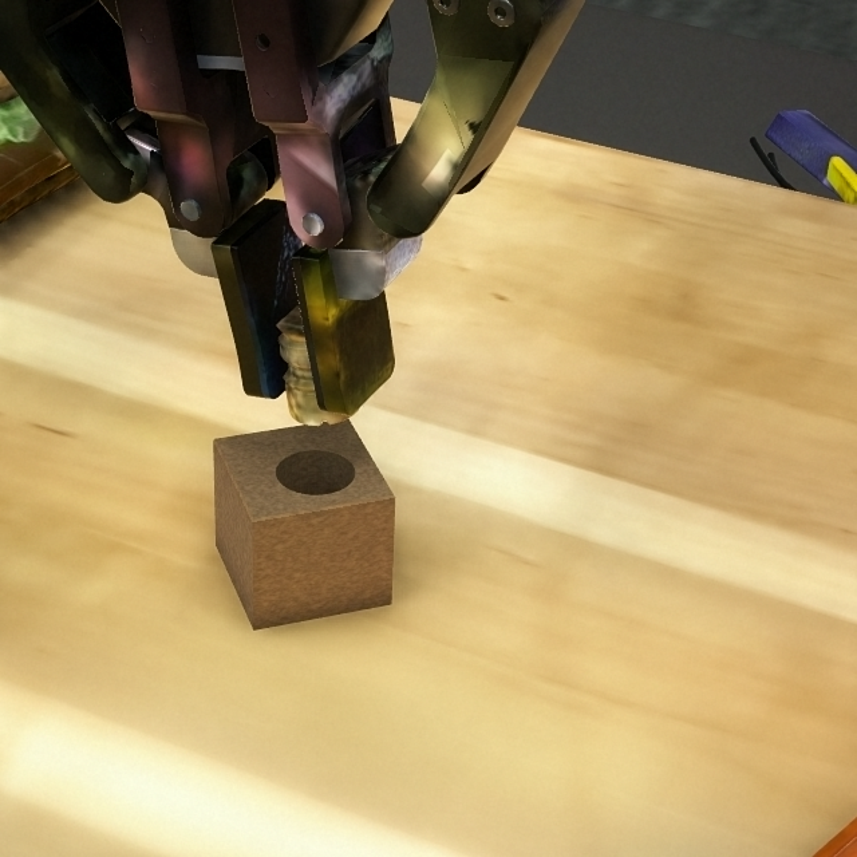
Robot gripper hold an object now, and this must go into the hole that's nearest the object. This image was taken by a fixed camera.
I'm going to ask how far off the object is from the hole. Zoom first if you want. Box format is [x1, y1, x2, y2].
[250, 350, 410, 510]
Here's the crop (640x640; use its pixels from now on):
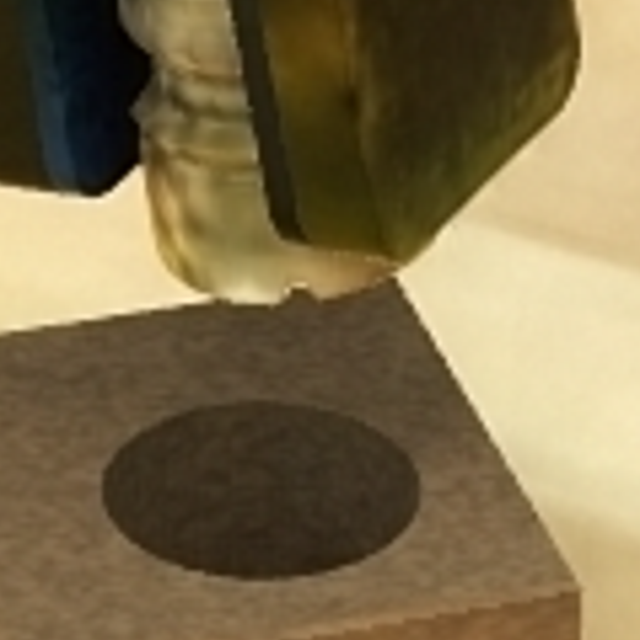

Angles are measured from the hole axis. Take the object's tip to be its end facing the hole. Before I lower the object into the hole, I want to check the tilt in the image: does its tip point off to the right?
Yes

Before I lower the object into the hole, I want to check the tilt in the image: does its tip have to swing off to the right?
No

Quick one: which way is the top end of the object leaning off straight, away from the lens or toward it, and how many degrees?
Away from the lens, 2.8°

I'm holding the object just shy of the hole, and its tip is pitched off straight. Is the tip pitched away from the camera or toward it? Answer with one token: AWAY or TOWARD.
TOWARD

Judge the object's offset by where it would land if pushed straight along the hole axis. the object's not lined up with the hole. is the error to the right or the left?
to the right

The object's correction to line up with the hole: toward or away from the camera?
Toward

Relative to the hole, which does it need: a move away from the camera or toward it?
toward
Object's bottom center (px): (306, 245)
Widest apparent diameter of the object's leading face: 295 px
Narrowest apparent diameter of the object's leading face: 142 px
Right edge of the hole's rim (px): (422, 490)
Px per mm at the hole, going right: 19.1
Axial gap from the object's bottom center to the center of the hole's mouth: 0.012 m
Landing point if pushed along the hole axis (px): (303, 441)
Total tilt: 9.4°
